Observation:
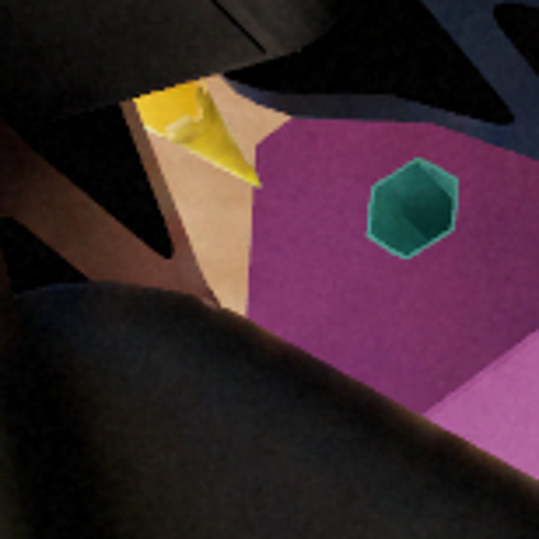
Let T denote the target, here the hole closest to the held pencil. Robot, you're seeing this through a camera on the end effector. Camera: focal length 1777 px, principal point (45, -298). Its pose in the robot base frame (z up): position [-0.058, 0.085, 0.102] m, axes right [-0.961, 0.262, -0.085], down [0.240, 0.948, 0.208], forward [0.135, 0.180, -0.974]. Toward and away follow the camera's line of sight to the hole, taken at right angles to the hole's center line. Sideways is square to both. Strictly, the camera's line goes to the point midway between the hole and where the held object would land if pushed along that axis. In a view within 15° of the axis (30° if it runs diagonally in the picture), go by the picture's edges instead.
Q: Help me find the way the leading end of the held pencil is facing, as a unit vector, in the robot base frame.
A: [-0.32, 0.84, -0.43]
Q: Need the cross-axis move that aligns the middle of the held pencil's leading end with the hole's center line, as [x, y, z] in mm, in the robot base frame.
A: [-9.4, -3.4, 0.3]
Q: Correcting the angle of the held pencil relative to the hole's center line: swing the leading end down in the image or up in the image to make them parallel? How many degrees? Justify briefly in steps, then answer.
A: Leading end at (259, 185)
10 mm back along its center line: (209, 136)
If it were straight, that would be at (210, 139)
The difference has a component of 1.2 px up in the image
At about 10.14 px/mm, that's 1.2 / 10.14 = 0.1 mm
Its back end leans asin(0.1 / 10) = 1° that way, so its leading end points down in the image
Answer: Up, 1 deg
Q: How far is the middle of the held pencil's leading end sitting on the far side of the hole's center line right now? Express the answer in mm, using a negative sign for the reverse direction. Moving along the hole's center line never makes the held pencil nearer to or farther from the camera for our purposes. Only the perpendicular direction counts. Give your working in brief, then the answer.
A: Leading end at (259, 185), hole at (412, 207)
Gap along the axis ≈ 15.8 mm
Pushed straight in, it lands at (332, 252)
Its miss has a component of 28.6 px away from the camera
Scale that way ≈ 7.91 px/mm
Offset = 28.6 / 7.91 = 3.6 mm
Answer: 3.6
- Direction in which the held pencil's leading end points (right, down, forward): [0.57, 0.63, 0.53]
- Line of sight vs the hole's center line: 37 deg
